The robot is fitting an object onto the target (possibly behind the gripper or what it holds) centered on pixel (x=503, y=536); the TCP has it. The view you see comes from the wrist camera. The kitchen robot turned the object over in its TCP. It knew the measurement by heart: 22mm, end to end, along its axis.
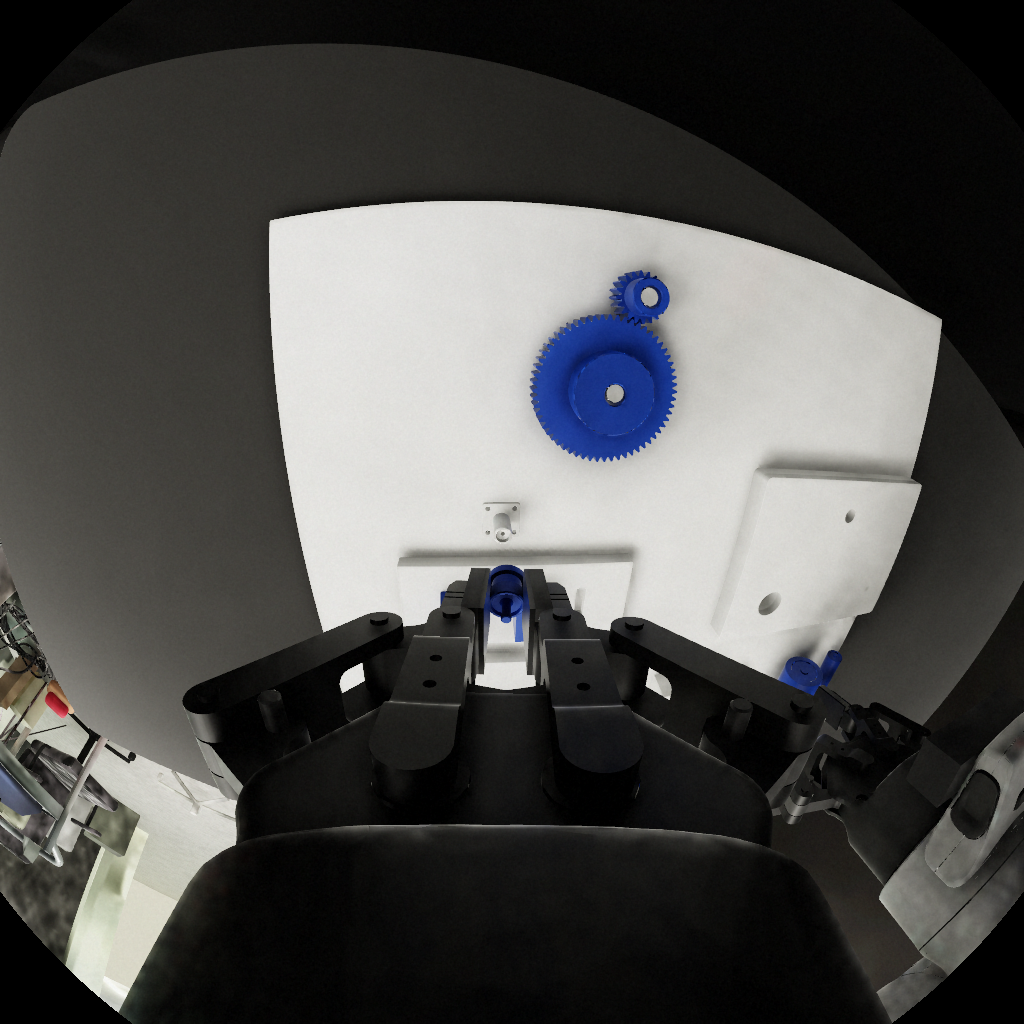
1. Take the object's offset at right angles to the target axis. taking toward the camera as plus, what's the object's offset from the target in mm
-2.5 mm
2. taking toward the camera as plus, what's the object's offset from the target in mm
-2.5 mm
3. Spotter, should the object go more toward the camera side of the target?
Yes
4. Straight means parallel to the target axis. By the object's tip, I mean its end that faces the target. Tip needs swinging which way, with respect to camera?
Away from the camera.
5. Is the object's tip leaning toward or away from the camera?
It's leaning toward the camera.
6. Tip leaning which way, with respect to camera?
Toward the camera.
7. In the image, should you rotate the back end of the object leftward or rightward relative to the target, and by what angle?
Rightward, 5°
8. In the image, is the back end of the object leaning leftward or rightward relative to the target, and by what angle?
Leftward, 5°
